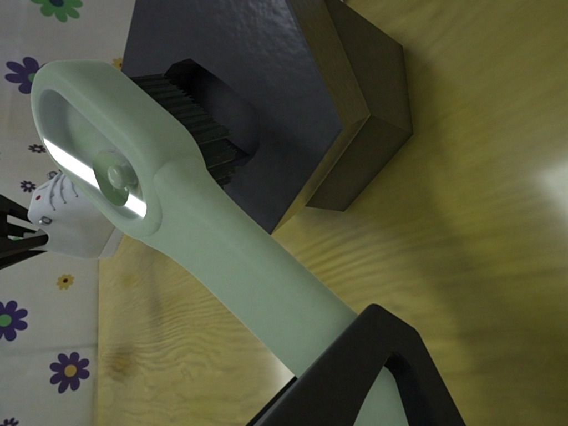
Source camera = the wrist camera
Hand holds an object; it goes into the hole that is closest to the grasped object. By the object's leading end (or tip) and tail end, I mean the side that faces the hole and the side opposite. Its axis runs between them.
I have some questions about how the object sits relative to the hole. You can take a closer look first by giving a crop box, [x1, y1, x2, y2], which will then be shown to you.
[10, 0, 320, 310]
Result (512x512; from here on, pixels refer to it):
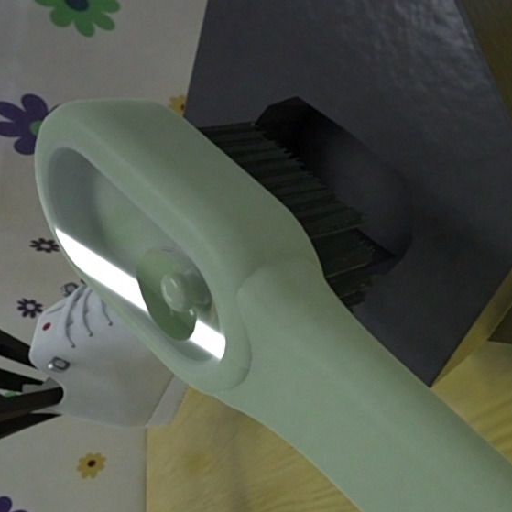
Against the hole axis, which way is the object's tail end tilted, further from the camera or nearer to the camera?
Further
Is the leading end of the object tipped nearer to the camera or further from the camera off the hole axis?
Nearer
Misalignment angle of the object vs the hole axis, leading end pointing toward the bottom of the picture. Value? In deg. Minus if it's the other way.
0
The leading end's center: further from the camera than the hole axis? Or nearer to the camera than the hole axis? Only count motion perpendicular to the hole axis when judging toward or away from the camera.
Nearer
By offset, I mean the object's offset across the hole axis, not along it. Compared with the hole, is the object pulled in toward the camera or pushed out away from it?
Pulled in
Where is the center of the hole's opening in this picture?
(328, 187)
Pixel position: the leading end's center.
(293, 218)
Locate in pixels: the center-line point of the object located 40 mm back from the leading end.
(132, 257)
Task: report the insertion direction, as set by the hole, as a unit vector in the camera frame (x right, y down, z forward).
[0.45, -0.36, 0.82]
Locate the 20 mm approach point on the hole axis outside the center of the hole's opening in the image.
(276, 197)
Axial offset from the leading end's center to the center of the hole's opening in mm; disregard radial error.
23 mm
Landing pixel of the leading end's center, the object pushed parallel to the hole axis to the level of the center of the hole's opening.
(351, 204)
